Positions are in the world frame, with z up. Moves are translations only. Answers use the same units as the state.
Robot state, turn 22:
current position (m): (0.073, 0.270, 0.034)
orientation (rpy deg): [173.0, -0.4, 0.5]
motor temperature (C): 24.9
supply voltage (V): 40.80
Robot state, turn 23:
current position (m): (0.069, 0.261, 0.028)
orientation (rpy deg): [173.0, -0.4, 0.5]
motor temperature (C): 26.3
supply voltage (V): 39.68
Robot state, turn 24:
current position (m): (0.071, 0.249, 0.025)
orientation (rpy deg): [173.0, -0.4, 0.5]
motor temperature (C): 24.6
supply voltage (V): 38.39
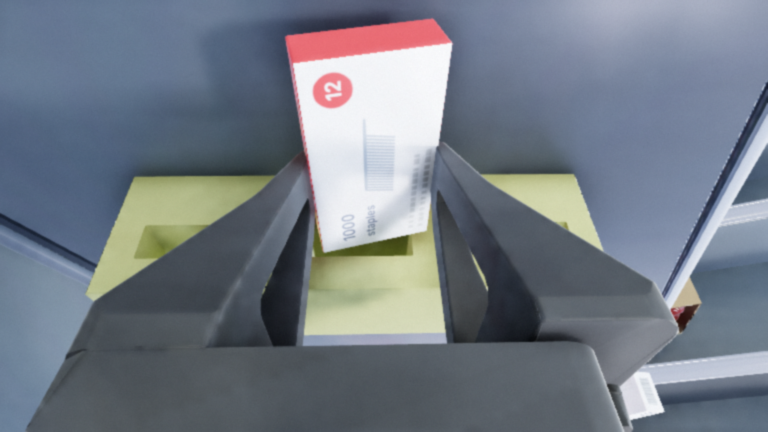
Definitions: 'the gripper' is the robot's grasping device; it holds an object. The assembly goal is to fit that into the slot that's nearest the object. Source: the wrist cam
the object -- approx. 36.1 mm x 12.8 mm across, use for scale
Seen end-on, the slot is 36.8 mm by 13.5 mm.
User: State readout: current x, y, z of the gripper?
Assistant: (0.071, 0.249, 0.025)
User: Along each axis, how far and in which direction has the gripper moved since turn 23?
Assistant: (0.002, -0.012, -0.003)
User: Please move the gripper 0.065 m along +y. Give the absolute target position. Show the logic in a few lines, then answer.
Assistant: Now at (0.071, 0.249, 0.025)
Move by (0.000, 0.065, 0.000)
x: 0.071 + 0.000 = 0.071
y: 0.249 + 0.065 = 0.314
z: 0.025 + 0.000 = 0.025
=> (0.071, 0.314, 0.025)
